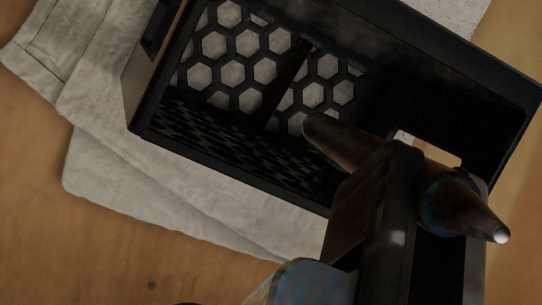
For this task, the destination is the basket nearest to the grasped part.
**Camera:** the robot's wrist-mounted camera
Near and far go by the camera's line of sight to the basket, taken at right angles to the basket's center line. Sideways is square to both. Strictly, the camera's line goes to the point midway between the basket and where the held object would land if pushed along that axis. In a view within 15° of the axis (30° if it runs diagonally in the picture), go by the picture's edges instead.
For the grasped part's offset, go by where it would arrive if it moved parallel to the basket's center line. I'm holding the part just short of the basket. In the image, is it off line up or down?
down
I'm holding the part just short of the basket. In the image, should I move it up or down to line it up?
up
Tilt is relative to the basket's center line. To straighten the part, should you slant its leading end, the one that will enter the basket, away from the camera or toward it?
toward
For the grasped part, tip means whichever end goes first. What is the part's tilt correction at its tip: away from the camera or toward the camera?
The tip needs 10° toward the camera.
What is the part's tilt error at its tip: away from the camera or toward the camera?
The tip is off by 10° away from the camera.
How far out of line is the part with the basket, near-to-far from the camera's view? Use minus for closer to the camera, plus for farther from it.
-12.6 mm
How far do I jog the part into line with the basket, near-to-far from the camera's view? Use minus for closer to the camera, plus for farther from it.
+12.6 mm
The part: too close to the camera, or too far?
Too close
